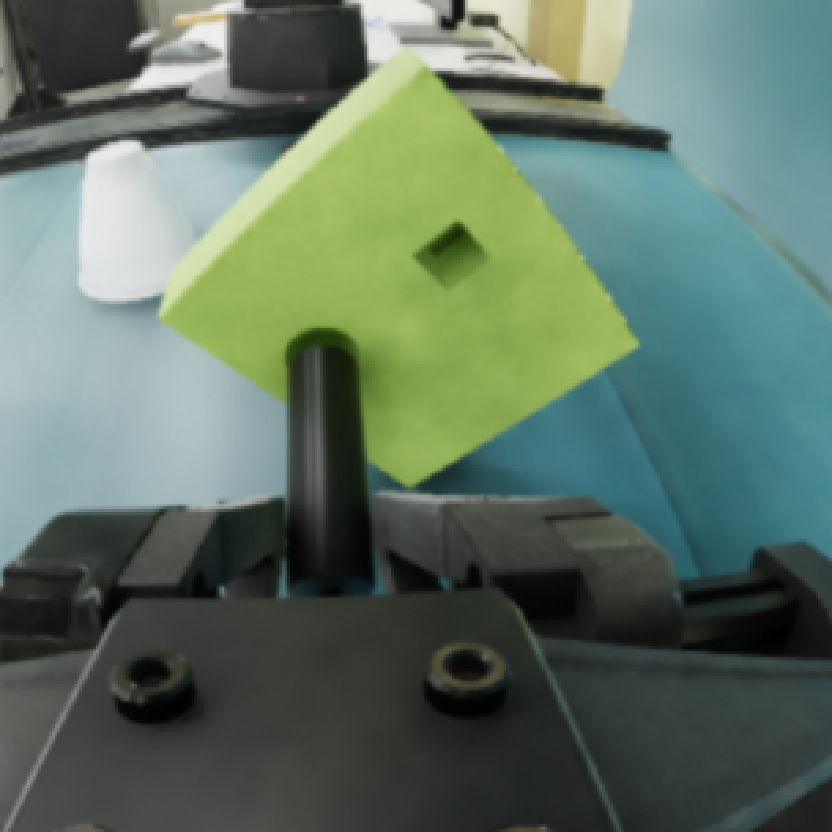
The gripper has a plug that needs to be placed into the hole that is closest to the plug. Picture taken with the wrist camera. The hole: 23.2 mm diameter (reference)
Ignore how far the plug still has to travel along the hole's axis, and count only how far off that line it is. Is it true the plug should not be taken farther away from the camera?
Yes
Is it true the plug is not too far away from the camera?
No
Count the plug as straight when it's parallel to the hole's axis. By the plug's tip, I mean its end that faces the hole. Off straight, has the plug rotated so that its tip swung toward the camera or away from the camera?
Toward the camera
